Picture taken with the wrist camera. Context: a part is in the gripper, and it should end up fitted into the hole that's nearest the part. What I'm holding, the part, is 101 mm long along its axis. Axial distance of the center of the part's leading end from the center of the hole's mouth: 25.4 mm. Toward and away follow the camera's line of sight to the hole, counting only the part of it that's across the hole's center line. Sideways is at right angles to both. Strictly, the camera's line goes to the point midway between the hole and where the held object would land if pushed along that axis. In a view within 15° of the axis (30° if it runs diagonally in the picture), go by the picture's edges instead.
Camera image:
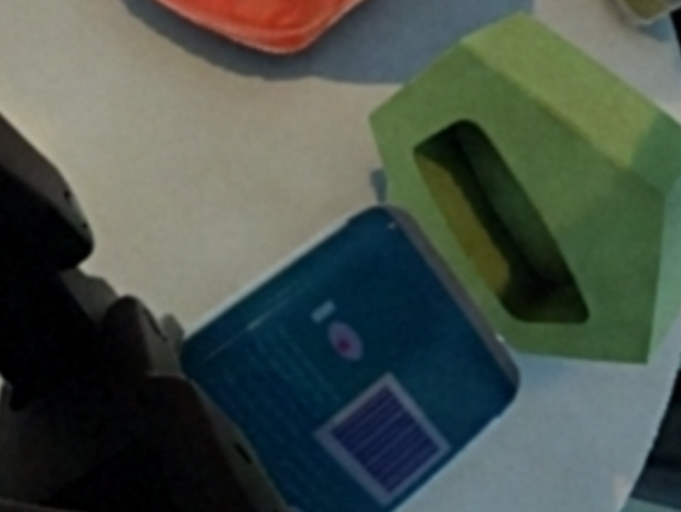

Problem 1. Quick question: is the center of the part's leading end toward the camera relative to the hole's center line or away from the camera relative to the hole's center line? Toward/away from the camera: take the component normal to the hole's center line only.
toward
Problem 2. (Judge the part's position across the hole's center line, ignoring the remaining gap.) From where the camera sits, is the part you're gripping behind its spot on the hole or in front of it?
In front
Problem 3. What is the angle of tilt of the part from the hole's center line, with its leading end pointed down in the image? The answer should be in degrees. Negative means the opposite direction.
0
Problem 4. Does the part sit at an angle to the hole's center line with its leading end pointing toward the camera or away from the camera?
toward
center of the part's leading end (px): (443, 293)
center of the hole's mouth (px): (496, 234)
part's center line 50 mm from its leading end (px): (282, 425)
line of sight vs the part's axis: 72°
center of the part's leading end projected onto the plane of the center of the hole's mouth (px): (507, 236)
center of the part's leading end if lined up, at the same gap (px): (432, 289)
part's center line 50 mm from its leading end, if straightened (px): (281, 426)
